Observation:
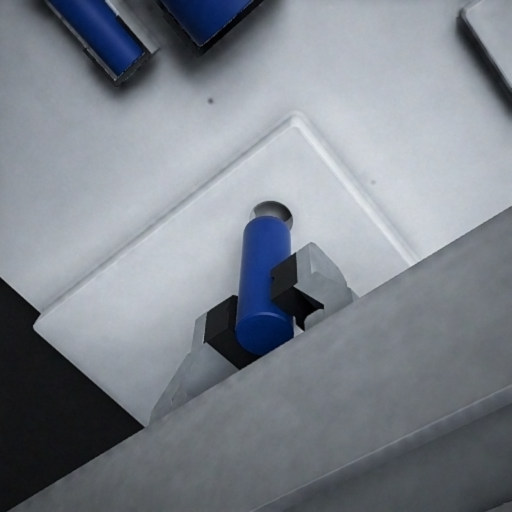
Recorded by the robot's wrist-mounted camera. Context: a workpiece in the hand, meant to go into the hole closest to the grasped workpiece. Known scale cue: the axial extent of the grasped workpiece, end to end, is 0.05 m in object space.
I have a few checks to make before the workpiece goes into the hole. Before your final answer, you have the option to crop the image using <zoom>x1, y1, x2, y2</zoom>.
<zoom>110, 120, 370, 380</zoom>
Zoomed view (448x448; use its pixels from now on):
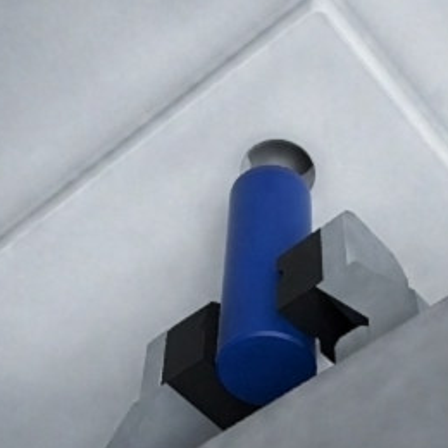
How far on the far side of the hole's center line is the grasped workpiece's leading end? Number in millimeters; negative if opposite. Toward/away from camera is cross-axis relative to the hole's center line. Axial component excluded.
-8
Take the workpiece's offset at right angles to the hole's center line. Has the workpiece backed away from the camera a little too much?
No
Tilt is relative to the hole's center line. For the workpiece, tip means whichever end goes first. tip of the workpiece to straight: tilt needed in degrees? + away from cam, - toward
+6°
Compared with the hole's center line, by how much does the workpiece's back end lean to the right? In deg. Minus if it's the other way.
5
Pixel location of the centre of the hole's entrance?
(277, 174)
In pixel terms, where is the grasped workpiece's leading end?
(270, 198)
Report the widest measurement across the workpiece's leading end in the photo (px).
82 px
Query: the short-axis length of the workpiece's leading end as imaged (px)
68 px
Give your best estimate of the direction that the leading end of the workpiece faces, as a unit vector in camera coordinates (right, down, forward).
[0.03, -0.59, 0.81]
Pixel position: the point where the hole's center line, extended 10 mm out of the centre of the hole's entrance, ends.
(273, 194)
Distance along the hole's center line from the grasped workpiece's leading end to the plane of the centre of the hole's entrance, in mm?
27 mm
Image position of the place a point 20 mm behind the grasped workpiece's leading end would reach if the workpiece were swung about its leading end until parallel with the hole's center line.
(261, 247)
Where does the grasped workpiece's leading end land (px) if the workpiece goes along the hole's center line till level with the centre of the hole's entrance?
(280, 142)
